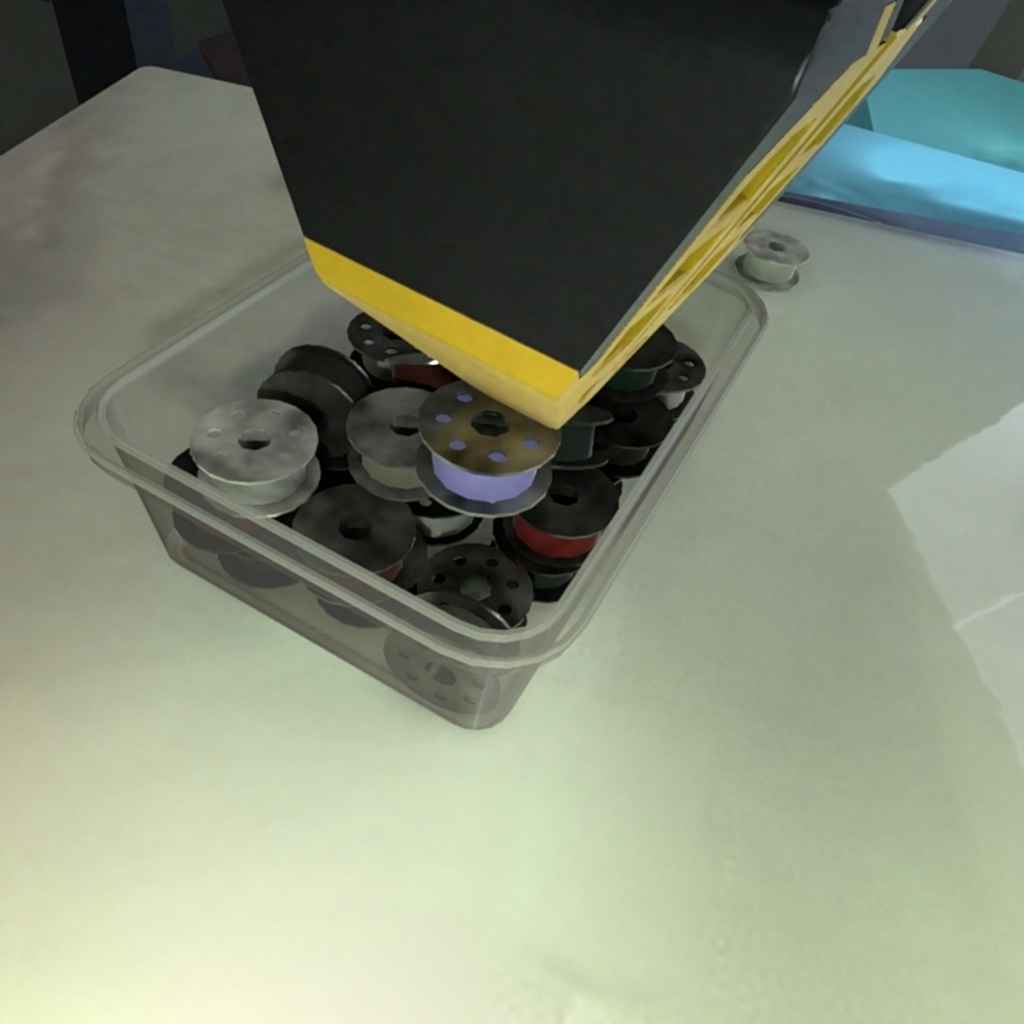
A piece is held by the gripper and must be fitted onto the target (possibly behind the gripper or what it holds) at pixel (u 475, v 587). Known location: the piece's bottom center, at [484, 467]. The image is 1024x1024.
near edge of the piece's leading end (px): [476, 517]
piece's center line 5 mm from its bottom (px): [487, 442]
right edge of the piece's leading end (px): [552, 477]
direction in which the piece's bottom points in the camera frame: [-0.13, 0.68, 0.72]
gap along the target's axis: 29.2 mm
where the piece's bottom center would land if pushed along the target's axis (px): [468, 583]
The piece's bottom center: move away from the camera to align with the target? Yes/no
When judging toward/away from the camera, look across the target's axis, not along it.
no
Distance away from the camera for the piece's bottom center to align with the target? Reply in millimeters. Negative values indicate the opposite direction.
-0.7
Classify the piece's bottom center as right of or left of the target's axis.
left
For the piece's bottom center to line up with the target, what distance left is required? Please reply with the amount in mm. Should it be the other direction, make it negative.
-1.5
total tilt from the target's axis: 1 degree
